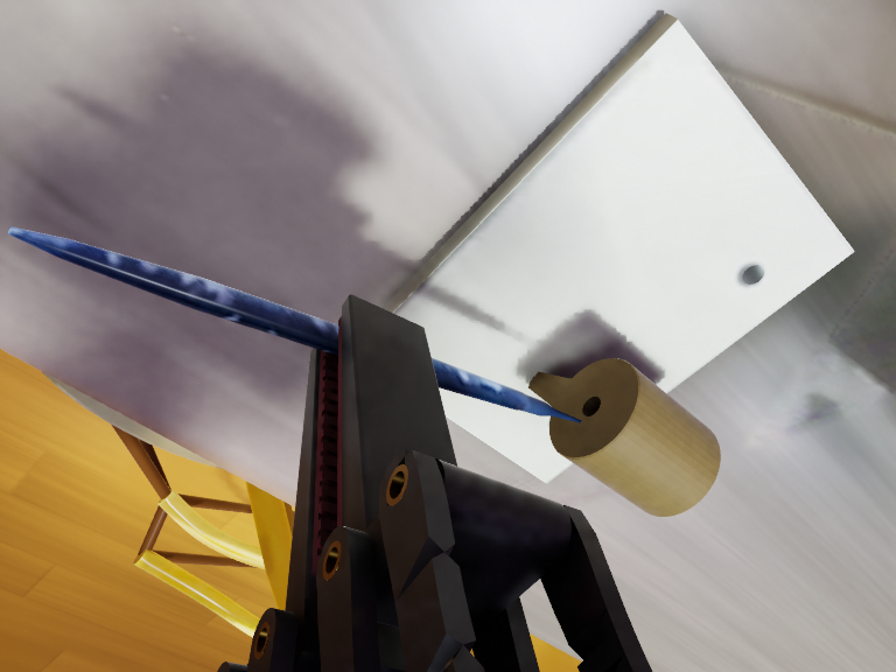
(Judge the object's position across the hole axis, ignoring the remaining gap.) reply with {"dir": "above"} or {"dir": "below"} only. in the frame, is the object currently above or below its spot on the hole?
{"dir": "below"}
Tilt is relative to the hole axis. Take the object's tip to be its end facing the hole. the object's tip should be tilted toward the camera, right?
yes
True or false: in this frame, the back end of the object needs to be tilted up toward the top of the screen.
True
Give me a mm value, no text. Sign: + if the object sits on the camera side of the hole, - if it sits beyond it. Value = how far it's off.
3
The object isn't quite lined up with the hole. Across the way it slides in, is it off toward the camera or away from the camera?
toward
